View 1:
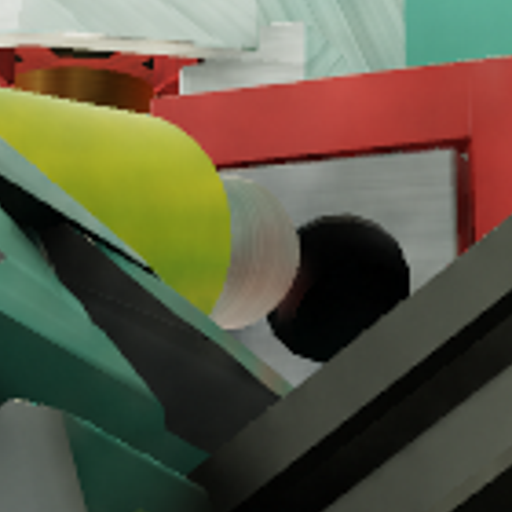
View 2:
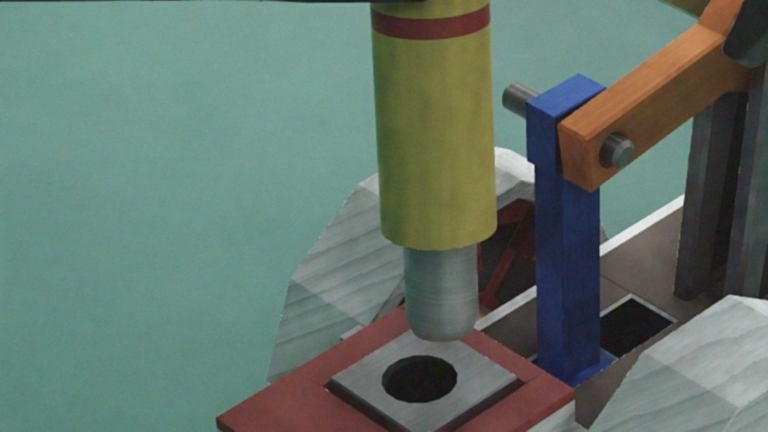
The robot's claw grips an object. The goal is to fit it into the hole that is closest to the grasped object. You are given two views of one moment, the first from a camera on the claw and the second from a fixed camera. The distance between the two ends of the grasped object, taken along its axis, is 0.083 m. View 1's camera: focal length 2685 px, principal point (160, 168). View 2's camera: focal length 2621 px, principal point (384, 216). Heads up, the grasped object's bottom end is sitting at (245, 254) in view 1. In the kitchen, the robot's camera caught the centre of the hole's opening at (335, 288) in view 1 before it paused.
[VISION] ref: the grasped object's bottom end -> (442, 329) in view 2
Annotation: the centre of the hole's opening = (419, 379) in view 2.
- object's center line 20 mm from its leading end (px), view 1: (129, 241)
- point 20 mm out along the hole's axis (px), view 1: (261, 235)
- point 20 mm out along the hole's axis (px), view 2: (415, 296)
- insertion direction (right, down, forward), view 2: [0.05, 0.81, 0.58]
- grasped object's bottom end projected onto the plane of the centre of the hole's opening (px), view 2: (444, 369)
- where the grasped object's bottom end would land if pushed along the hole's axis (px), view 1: (281, 279)

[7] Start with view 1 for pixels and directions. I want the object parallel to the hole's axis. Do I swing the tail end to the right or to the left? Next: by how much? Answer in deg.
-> right, 10°

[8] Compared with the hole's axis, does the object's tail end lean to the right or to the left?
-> left

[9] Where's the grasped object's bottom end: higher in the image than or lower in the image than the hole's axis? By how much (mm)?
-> higher, 1.4 mm

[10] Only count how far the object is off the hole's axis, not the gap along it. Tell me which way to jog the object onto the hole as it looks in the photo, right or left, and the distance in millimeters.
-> Right, 5.4 millimeters

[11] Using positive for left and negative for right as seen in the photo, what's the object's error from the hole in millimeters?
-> +5.4 mm

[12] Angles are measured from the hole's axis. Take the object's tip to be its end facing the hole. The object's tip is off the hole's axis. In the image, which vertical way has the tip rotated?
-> Up

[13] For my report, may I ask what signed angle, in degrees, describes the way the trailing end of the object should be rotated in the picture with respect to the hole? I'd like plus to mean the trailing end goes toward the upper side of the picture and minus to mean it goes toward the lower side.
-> +10°

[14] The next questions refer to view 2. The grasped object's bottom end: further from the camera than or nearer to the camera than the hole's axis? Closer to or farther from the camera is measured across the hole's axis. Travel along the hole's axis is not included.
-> further

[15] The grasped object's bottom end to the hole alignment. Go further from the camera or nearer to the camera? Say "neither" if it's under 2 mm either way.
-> nearer
